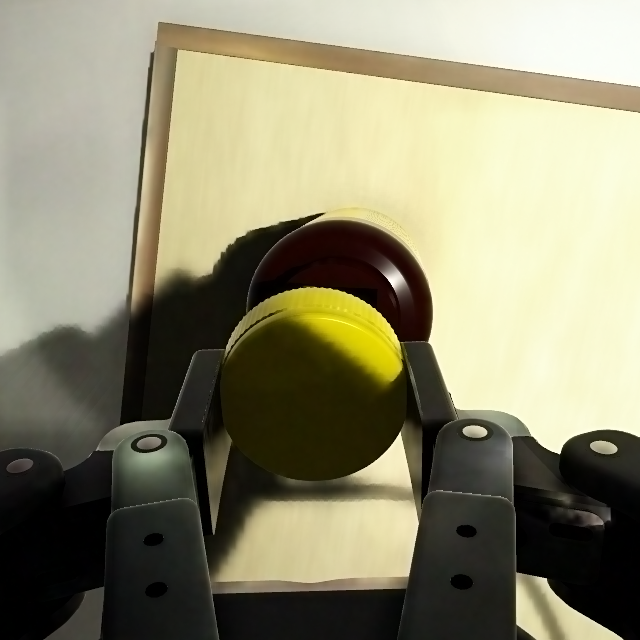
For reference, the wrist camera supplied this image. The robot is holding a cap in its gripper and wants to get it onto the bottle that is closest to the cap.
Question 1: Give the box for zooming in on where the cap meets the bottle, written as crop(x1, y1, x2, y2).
crop(200, 230, 490, 520)
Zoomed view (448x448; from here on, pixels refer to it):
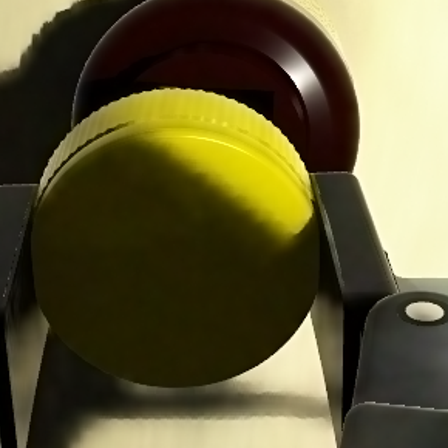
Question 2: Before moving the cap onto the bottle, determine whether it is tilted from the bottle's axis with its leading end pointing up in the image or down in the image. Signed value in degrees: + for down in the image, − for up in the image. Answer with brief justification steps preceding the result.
Leading end at (175, 218)
10 mm back along its center line: (175, 251)
If it were straight, that would be at (168, 237)
The difference has a component of 14.4 px down in the image
At about 7.13 px/mm, that's 14.4 / 7.13 = 2.0 mm
Its tail end leans asin(2.0 / 10) = 12° that way, so its leading end points up in the image
=> -12
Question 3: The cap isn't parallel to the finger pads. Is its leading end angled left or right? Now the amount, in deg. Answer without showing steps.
0°
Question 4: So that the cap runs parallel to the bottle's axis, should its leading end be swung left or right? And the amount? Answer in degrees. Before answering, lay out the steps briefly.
Leading end at (175, 218)
10 mm back along its center line: (175, 251)
If it were straight, that would be at (168, 237)
The difference has a component of 7.6 px right
At about 7.35 px/mm, that's 7.6 / 7.35 = 1.0 mm
Its tail end leans asin(1.0 / 10) = 6° that way, so its leading end points left
=> 6° right
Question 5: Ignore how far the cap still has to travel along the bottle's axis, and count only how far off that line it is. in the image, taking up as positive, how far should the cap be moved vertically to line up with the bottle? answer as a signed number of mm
+6.0 mm
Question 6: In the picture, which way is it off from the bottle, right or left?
left
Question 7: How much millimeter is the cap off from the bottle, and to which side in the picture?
2.7 mm to the left
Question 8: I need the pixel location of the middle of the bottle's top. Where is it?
(204, 153)
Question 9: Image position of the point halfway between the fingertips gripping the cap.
(177, 236)
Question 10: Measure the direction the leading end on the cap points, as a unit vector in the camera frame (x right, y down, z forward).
[-0.01, -0.38, 0.92]
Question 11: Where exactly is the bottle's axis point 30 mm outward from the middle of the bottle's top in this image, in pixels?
(186, 199)
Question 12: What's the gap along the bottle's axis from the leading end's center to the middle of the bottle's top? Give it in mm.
Hard to tell when looking along the axis: about 7 to 27 mm. A look from the side would settle it.
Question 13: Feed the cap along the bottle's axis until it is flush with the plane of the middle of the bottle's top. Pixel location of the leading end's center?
(187, 190)
